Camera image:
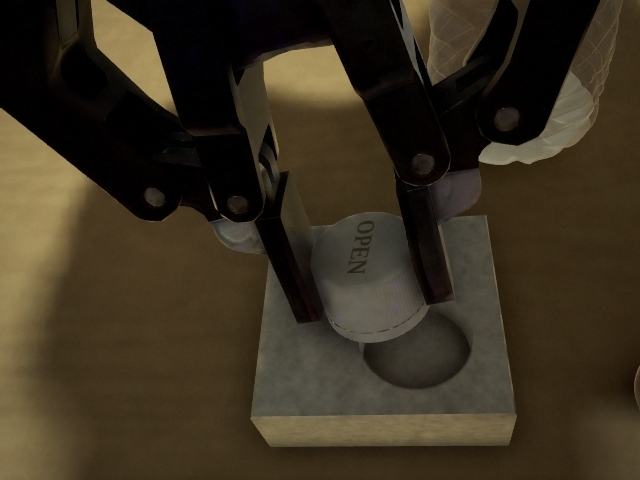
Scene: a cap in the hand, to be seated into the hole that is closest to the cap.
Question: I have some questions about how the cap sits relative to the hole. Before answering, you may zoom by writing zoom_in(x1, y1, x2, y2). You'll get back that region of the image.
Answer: zoom_in(200, 180, 500, 480)
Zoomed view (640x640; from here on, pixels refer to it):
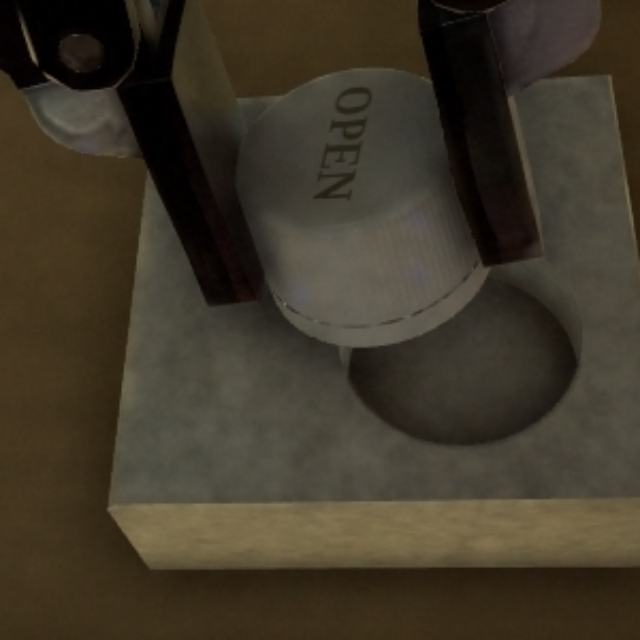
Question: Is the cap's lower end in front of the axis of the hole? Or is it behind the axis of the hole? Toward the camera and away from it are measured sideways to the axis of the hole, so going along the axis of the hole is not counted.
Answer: Behind
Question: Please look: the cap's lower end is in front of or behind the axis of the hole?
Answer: Behind
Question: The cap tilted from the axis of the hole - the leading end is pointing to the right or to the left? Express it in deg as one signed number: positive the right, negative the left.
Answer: +7
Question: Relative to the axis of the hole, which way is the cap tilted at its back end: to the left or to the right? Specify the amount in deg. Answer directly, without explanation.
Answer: Left, 7 deg
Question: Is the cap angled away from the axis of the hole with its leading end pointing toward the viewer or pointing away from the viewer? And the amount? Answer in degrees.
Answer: Toward, 12 deg
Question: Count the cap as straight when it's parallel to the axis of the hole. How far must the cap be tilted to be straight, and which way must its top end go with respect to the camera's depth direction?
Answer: 12 degrees, top end toward the camera
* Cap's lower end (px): [381, 254]
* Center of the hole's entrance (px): [458, 331]
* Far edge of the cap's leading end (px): [376, 174]
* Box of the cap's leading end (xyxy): [270, 172, 496, 346]
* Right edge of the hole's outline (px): [581, 318]
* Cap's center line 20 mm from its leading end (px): [345, 149]
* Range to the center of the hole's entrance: 17.2 cm
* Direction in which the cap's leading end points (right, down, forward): [0.28, 0.72, 0.63]
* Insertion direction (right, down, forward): [0.16, 0.59, 0.79]
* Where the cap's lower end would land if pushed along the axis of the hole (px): [383, 269]
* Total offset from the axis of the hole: 14 mm
